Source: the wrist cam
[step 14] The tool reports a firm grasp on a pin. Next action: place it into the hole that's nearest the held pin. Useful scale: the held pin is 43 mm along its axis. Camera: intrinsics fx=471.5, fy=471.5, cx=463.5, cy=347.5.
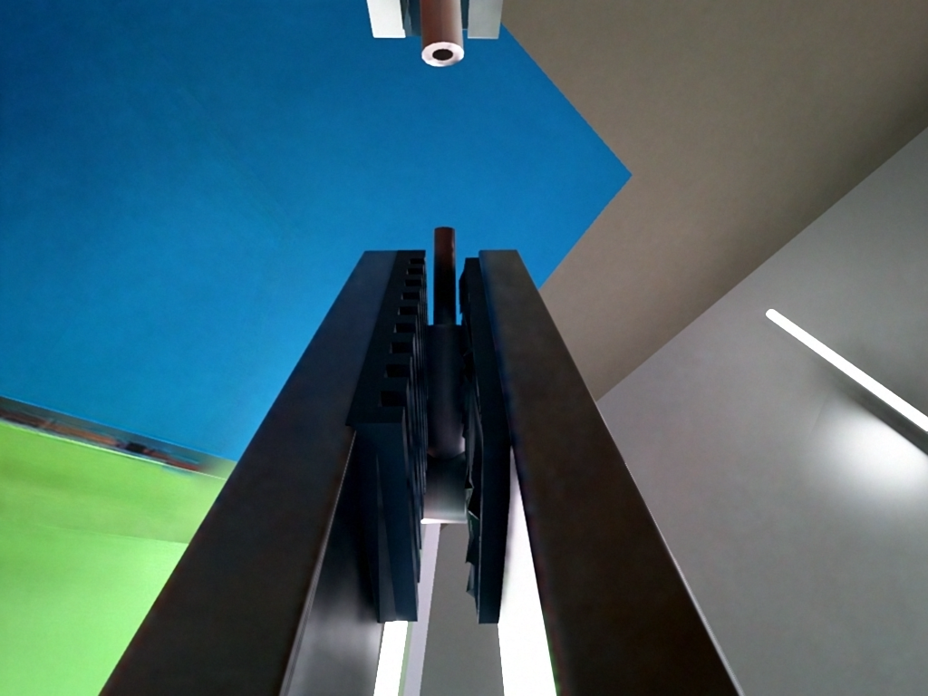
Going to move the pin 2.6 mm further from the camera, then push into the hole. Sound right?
Not yet. Swing the pin's back end 4.1° further from the camera, pivoting on its leading end. Then make that move, and push it straight in.
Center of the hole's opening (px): (442, 53)
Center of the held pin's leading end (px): (444, 228)
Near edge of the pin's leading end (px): (444, 224)
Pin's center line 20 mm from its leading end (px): (445, 361)
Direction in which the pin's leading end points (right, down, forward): [-0.01, -1.00, 0.06]
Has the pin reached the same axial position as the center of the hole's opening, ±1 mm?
No
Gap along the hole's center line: 27.4 mm
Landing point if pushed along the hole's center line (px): (443, 43)
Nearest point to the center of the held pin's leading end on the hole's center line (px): (444, 232)
